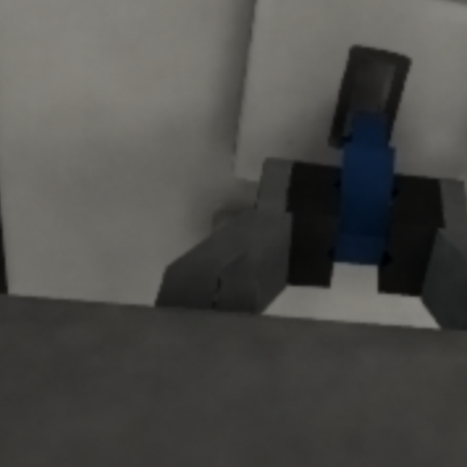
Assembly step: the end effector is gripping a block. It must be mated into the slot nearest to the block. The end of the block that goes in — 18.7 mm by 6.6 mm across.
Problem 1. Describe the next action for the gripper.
Swing the block's tail end 15° toward the viewer, pivoting on its leading end. Roll it 5° clockwise, as seen from its tail end. Shift the block 0.6 mm to the right and 7.1 mm toward the viewer. Then guide it straight in.
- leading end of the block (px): (365, 142)
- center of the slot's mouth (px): (368, 103)
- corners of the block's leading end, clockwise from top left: (353, 109), (387, 113), (375, 172), (344, 168)
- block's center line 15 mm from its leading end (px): (362, 200)
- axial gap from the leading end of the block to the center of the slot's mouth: 3.8 mm
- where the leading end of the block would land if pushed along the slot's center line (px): (365, 132)
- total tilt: 15°
